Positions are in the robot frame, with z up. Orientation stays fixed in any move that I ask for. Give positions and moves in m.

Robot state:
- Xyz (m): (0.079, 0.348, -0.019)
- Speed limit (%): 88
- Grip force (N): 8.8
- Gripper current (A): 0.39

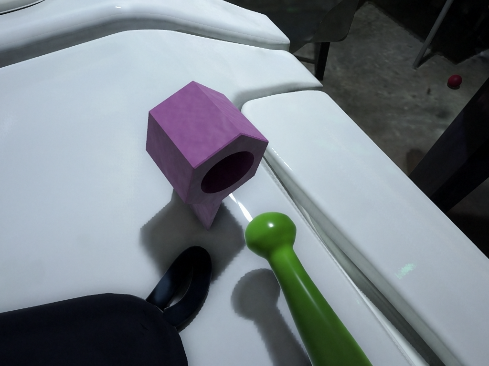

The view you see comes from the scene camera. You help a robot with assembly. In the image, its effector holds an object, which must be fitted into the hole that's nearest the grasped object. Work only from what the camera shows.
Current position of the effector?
(0.079, 0.348, -0.019)
